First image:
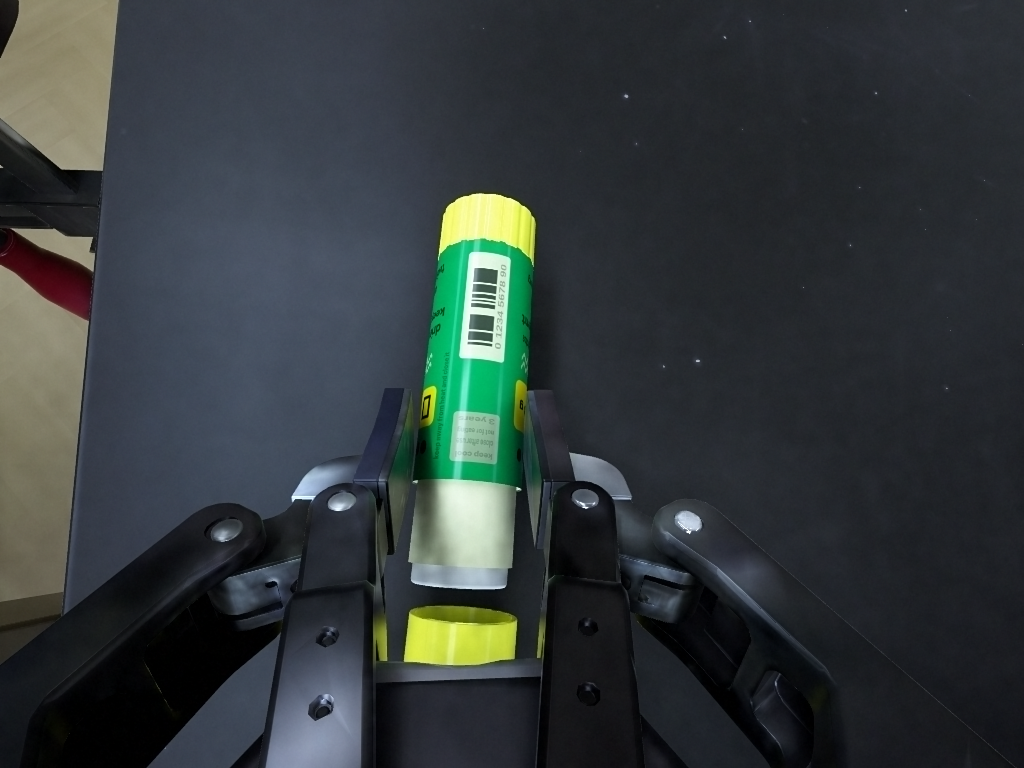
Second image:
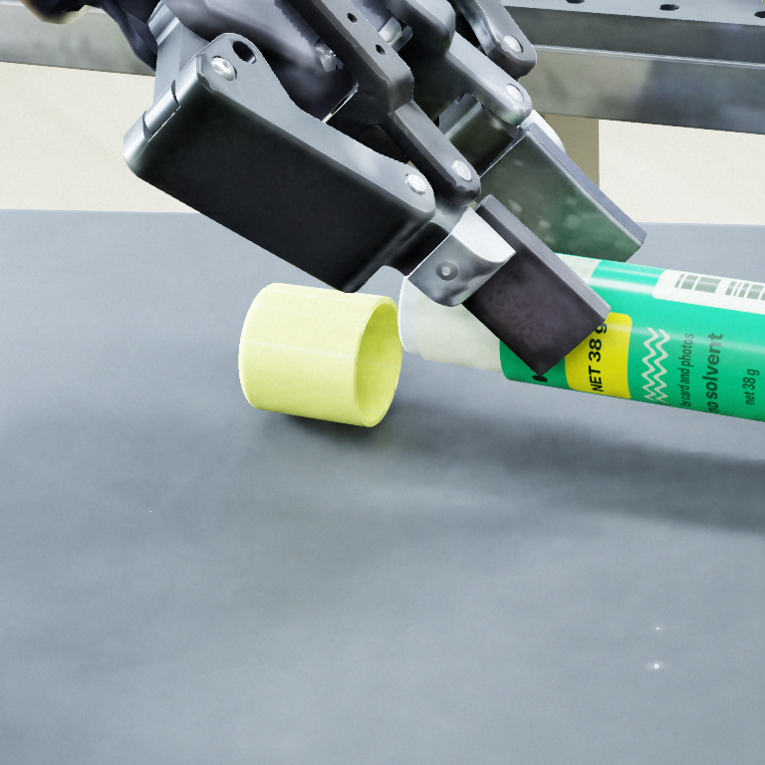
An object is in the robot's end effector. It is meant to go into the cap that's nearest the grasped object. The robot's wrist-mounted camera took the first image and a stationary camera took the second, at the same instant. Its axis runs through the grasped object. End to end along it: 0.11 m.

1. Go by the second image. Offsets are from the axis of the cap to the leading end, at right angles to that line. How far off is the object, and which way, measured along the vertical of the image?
16 mm toward the top
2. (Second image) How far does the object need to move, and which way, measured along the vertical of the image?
16 mm toward the bottom
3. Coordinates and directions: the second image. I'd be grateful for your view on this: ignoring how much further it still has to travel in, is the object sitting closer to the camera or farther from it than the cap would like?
closer
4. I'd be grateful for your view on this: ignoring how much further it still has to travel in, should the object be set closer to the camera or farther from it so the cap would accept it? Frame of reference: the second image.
farther
